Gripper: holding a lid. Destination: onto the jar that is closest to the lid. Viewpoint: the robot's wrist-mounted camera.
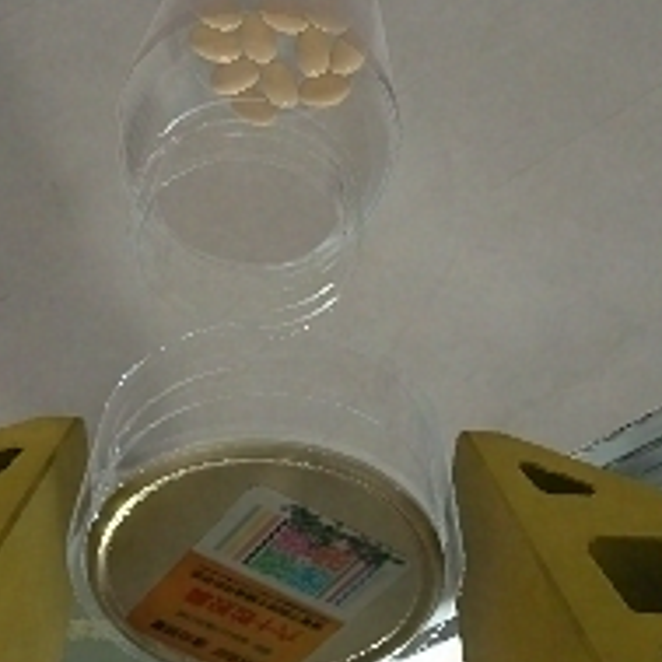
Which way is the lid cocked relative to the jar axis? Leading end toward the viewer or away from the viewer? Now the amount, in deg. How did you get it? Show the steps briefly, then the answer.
Leading end at (271, 458)
10 mm back along its center line: (266, 534)
If it were straight, that would be at (266, 536)
The difference has a component of 1.9 px toward the viewer
At about 6.54 px/mm, that's 1.9 / 6.54 = 0.3 mm
Its rear end leans asin(0.3 / 10) = 2° that way, so its leading end points away from the viewer
=> 2 degrees away
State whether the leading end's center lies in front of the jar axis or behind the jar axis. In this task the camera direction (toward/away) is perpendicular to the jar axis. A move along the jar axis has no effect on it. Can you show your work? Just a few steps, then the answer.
Leading end at (271, 458), jar at (241, 252)
Gap along the axis ≈ 31.4 mm
Pushed straight on, it lands at (281, 285)
Its miss has a component of 29.5 px away from the viewer
Scale that way ≈ 5.68 px/mm
Offset = 29.5 / 5.68 = 5.2 mm
=> behind
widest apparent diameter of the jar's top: 236 px
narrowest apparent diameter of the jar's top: 193 px
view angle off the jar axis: 36 degrees
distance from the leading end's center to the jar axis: 8.1 mm
